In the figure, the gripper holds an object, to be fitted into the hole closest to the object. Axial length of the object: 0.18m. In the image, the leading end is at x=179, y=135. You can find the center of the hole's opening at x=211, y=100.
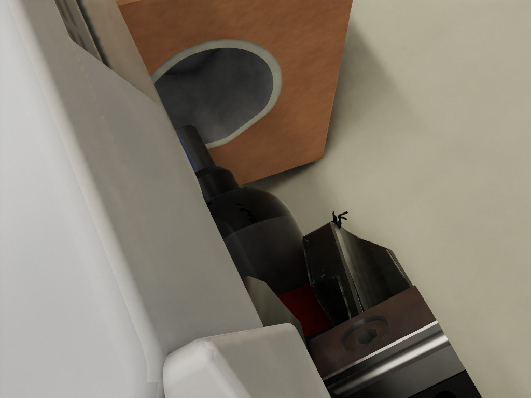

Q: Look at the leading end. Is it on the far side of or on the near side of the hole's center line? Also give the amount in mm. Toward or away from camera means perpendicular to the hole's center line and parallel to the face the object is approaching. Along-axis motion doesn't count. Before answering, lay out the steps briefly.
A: Leading end at x=179, y=135, hole at x=211, y=100
Gap along the axis ≈ 2.5 mm
Pushed straight in, it lands at x=176, y=128
Its miss has a component of 12.5 px to the far side
Scale that way ≈ 2.31 px/mm
Offset = 12.5 / 2.31 = 5.4 mm
=> Far side, 5.4 mm

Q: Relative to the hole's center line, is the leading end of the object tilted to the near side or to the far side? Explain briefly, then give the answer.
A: If it were straight, the object would be seen about 53° from end-on
It's seen about 65° from end-on
Its back end leans 65 - 53 = 12° to the far side, so its leading end points to the near side
=> Near side

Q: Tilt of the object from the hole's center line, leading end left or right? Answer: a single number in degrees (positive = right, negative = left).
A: -4

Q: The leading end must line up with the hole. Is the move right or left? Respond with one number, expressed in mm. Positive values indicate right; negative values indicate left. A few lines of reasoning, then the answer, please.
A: Leading end at x=179, y=135, hole at x=211, y=100
Gap along the axis ≈ 2.5 mm
Pushed straight in, it lands at x=176, y=128
Its miss has a component of 43.0 px left
Scale that way ≈ 3.62 px/mm
Offset = 43.0 / 3.62 = 11.9 mm
=> +11.9

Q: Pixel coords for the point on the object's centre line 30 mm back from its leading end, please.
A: x=226, y=228

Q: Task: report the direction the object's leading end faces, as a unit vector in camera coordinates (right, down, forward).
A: [-0.45, -0.85, 0.26]

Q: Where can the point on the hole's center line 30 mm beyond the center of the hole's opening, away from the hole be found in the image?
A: x=251, y=187

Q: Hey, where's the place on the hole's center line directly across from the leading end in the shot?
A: x=214, y=107

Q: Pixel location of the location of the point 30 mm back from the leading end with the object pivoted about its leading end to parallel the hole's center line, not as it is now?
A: x=215, y=223
